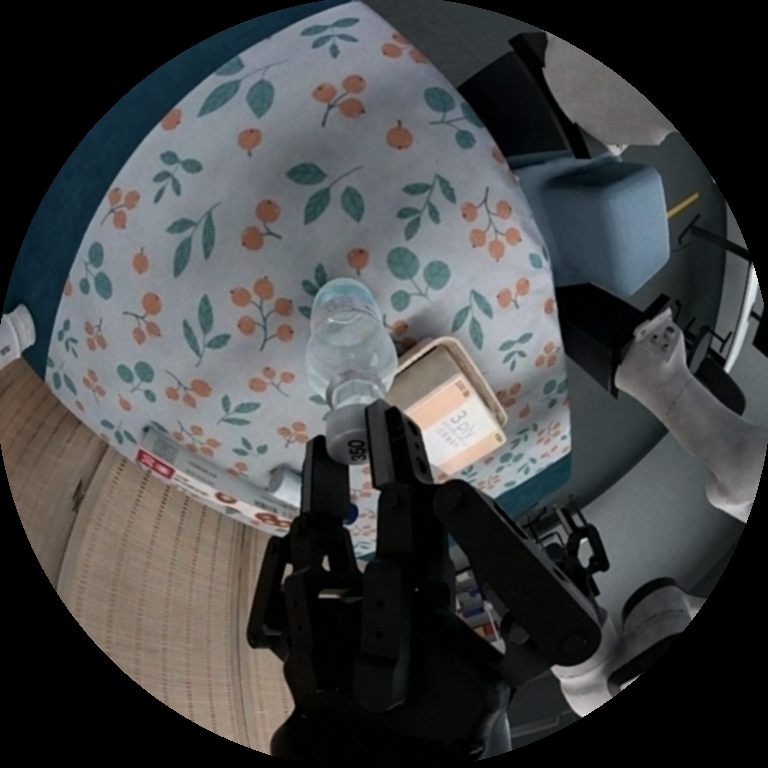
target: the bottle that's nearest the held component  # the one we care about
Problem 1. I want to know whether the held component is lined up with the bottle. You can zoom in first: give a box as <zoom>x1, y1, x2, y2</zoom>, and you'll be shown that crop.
<zoom>300, 380, 410, 490</zoom>
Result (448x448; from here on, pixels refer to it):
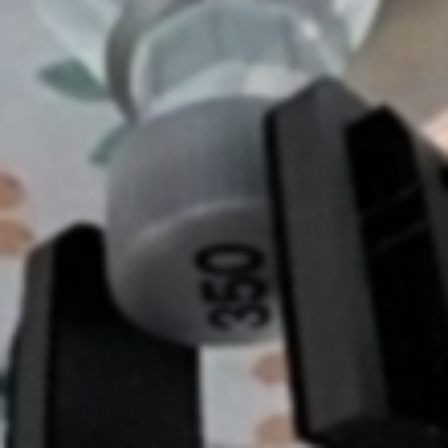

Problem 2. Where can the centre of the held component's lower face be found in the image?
(232, 179)

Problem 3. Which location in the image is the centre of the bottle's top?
(241, 139)

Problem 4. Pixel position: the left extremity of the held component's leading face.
(105, 196)

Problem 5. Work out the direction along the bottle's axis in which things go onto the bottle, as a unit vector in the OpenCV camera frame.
[-0.18, -0.58, 0.79]

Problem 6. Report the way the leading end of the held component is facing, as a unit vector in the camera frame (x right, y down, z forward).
[-0.17, -0.69, 0.70]

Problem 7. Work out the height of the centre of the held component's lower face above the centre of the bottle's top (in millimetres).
6.4 mm

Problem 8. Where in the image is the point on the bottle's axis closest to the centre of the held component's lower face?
(247, 176)

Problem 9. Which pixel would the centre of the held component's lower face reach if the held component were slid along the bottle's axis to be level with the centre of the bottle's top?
(226, 142)

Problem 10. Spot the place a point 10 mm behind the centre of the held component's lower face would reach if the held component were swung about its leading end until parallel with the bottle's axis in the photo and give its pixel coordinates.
(241, 243)

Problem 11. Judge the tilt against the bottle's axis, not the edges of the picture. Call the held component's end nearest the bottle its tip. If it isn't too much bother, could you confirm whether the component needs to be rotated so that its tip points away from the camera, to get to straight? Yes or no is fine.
Yes

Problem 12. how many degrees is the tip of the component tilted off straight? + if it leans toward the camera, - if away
+8°

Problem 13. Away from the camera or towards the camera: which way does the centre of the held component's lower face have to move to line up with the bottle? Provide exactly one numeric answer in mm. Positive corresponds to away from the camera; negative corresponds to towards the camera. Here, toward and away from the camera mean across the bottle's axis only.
-0.2

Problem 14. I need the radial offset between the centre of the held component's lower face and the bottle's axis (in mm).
1.8 mm
